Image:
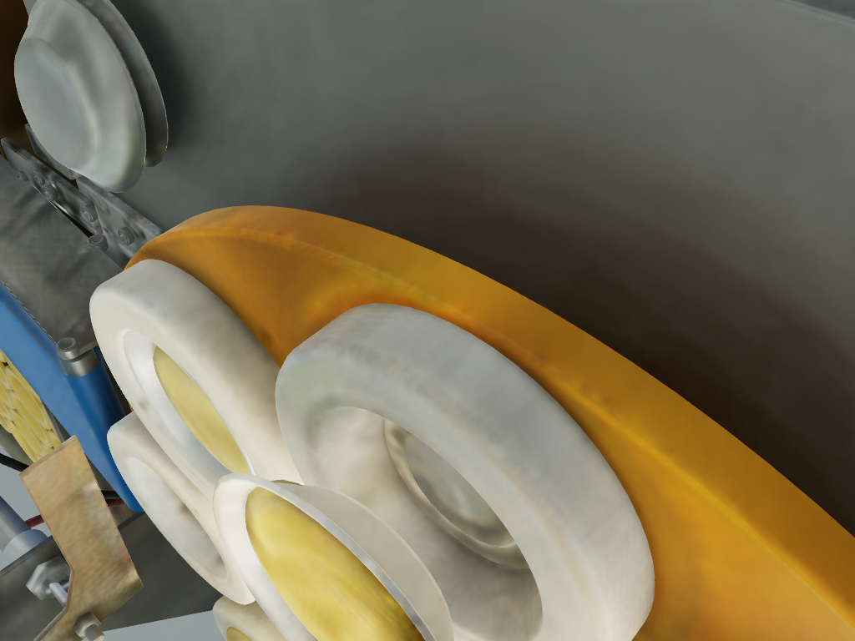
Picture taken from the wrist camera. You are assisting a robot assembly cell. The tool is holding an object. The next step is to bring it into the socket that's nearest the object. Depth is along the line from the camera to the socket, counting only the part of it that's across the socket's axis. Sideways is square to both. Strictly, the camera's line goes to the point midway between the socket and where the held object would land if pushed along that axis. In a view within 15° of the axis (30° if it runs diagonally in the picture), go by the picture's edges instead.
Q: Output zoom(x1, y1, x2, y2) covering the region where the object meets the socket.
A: zoom(260, 241, 660, 641)
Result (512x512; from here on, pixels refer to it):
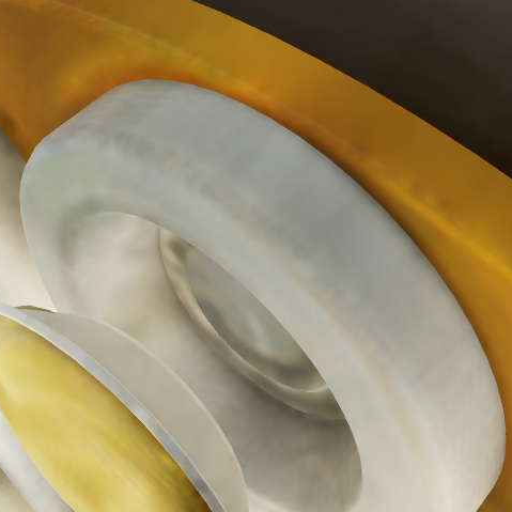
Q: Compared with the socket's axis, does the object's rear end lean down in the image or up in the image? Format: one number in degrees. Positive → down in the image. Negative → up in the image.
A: 2
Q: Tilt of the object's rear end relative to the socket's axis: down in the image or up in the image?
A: Down
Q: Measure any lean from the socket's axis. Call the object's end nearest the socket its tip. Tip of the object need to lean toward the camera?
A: Yes
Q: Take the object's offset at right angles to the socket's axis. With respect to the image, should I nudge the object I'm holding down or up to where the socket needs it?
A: down
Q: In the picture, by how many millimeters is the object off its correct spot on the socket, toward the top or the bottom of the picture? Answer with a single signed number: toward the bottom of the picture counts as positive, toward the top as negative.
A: -1.3 mm
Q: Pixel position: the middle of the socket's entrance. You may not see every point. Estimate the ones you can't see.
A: (206, 369)
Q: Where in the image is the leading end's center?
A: (144, 419)
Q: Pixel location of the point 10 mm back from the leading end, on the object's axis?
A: (105, 458)
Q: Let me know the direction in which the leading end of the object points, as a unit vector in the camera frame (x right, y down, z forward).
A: [0.63, -0.51, 0.58]
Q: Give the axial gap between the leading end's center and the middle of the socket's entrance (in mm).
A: 15.3
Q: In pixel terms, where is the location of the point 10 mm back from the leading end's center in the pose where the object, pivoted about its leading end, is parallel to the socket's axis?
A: (103, 458)
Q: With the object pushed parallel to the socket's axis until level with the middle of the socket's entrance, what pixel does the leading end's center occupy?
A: (202, 363)
